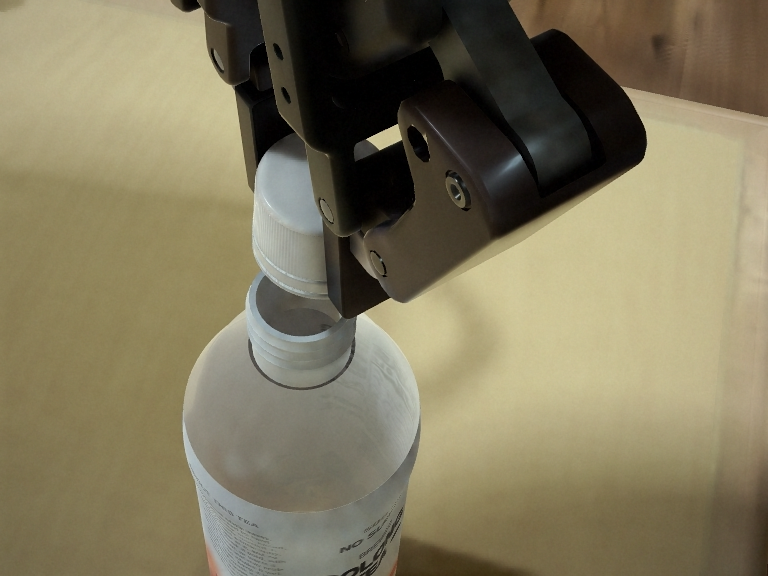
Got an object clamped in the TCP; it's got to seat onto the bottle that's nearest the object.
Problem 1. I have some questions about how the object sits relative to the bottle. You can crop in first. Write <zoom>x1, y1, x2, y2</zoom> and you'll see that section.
<zoom>180, 110, 450, 380</zoom>
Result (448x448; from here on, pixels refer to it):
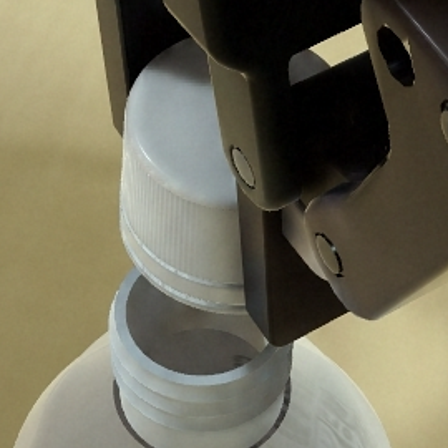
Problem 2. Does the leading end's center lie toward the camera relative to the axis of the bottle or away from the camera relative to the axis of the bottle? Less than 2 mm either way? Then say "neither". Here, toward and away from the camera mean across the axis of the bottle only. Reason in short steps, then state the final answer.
Leading end at [237, 217], bottle at [201, 310]
Gap along the axis ≈ 15.2 mm
Pushed straight on, it lands at [236, 279]
Its miss has a component of 31.4 px away from the camera
Scale that way ≈ 5.77 px/mm
Offset = 31.4 / 5.77 = 5.4 mm
So: away
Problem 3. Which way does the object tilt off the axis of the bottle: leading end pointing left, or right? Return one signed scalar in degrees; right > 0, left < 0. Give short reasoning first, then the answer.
Leading end at [237, 217]
10 mm back along its center line: [238, 174]
If it were straight, that would be at [238, 173]
The difference has a component of 0.1 px right
At about 7.47 px/mm, that's 0.1 / 7.47 = 0.0 mm
Its upper end leans asin(0.0 / 10) = 0° that way
So: 0
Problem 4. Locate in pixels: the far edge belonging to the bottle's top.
[202, 238]
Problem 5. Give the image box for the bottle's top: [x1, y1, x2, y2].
[114, 239, 289, 386]
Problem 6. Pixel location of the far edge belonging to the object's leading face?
[237, 125]
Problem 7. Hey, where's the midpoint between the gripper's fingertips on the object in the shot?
[258, 204]
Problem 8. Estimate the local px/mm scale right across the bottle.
7.0
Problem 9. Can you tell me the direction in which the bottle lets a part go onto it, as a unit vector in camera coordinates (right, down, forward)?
[-0.05, 0.56, 0.83]
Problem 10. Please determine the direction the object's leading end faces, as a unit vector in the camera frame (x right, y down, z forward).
[-0.06, 0.55, 0.83]
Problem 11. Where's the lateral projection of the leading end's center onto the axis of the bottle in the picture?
[201, 249]
